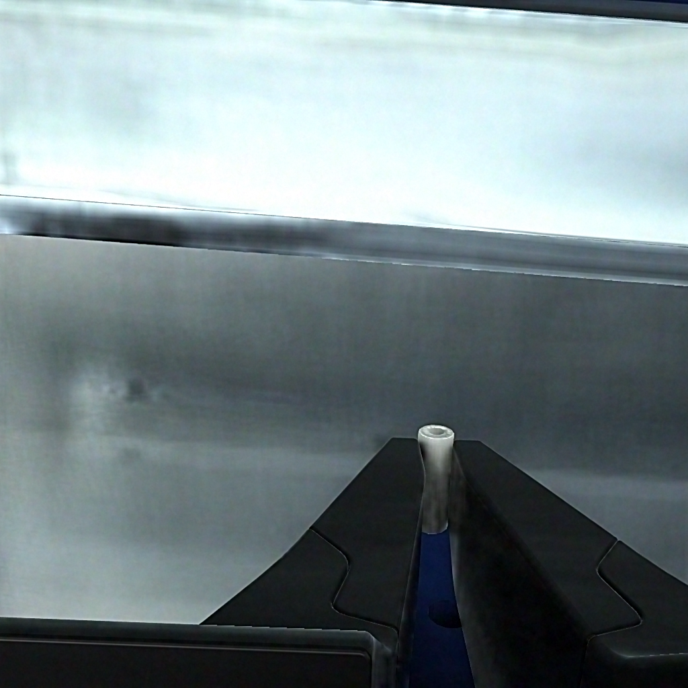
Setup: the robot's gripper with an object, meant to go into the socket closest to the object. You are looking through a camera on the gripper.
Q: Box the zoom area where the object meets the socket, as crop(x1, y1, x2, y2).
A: crop(280, 330, 630, 680)
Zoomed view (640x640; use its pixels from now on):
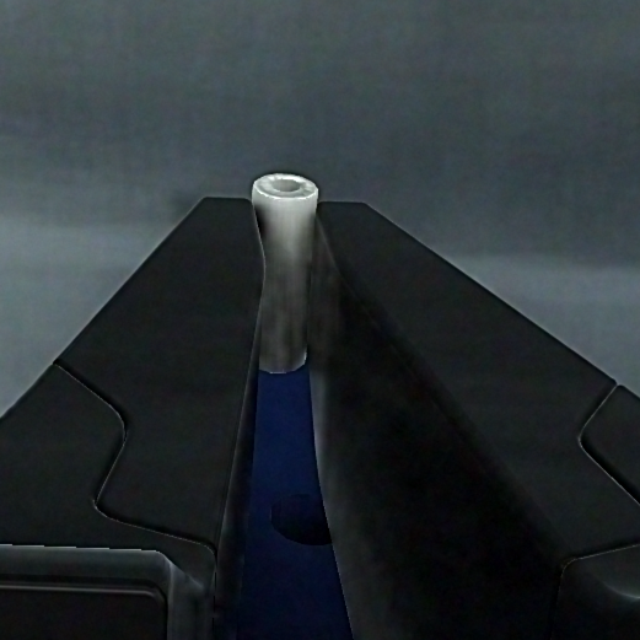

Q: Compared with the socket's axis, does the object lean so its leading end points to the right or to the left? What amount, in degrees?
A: Left, 0.2 degrees

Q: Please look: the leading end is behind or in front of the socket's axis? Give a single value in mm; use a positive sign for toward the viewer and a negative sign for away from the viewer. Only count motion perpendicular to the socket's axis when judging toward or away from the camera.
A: +2.5

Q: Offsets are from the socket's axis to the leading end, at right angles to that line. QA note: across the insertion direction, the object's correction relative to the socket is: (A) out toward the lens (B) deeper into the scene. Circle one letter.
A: B

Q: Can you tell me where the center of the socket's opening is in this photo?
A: [309, 518]

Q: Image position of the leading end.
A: [274, 357]

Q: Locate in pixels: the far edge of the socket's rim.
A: [310, 494]

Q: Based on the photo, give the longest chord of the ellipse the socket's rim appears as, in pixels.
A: 81 px

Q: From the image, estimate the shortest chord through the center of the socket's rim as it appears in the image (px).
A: 50 px

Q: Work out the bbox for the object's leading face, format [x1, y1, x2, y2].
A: [243, 341, 305, 374]

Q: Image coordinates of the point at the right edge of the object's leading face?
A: [306, 360]

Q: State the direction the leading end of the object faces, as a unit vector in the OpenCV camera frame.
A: [-0.02, 0.95, 0.31]

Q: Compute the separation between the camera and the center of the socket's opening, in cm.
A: 12.5 cm

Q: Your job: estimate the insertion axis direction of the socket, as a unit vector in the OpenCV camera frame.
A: [-0.02, 0.95, 0.30]

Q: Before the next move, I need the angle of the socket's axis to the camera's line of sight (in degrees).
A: 53.5 degrees

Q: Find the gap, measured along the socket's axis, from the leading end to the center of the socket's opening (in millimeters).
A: 16.6 mm

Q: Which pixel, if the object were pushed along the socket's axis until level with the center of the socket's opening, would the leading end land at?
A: [264, 533]
